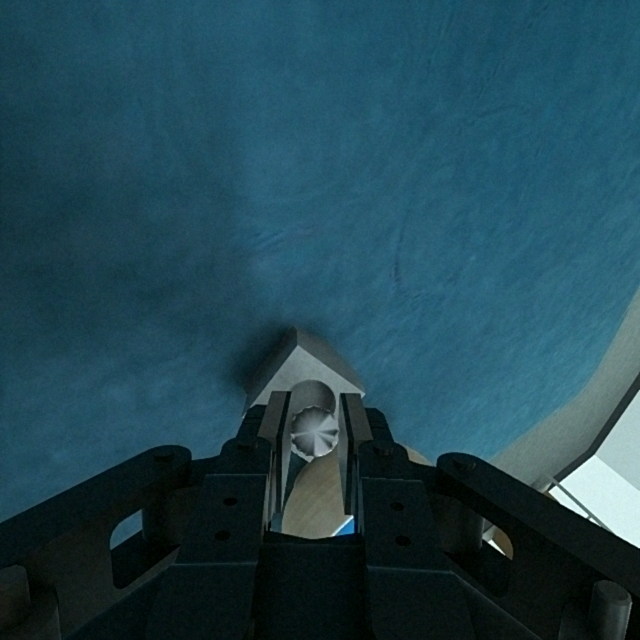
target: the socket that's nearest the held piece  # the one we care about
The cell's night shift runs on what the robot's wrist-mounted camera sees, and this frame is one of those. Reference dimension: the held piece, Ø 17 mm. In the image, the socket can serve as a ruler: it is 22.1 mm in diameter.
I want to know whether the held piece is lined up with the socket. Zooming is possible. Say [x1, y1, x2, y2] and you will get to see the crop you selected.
[230, 300, 420, 490]
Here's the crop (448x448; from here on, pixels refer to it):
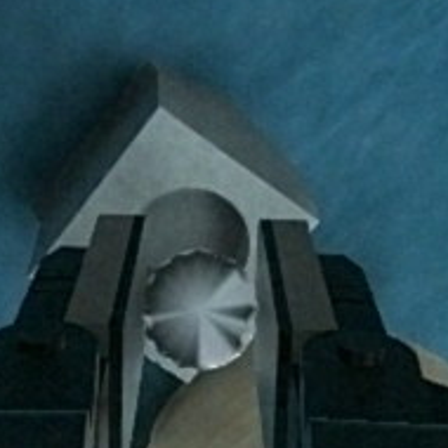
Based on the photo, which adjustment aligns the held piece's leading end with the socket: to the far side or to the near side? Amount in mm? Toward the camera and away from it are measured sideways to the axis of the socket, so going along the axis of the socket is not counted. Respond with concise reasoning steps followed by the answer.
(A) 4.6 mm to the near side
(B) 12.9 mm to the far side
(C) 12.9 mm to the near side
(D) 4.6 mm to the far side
Leading end at (200, 308), socket at (189, 245)
Gap along the axis ≈ 36.0 mm
Pushed straight in, it lands at (191, 221)
Its miss has a component of 23.9 px to the near side
Scale that way ≈ 5.23 px/mm
Offset = 23.9 / 5.23 = 4.6 mm
=> D
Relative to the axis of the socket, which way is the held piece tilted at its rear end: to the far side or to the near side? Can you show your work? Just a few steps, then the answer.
Leading end at (200, 308)
10 mm back along its center line: (200, 309)
If it were straight, that would be at (204, 339)
The difference has a component of 27.9 px to the near side
At about 6.68 px/mm, that's 27.9 / 6.68 = 4.2 mm
Its rear end leans asin(4.2 / 10) = 25° that way, so its leading end points to the far side
=> near side
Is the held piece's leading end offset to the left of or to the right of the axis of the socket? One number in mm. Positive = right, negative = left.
0.9
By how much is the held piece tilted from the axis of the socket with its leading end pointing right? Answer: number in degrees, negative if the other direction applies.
1
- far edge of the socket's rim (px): (194, 302)
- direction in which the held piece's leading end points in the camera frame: [0.00, 0.22, 0.97]
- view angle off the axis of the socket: 22 deg
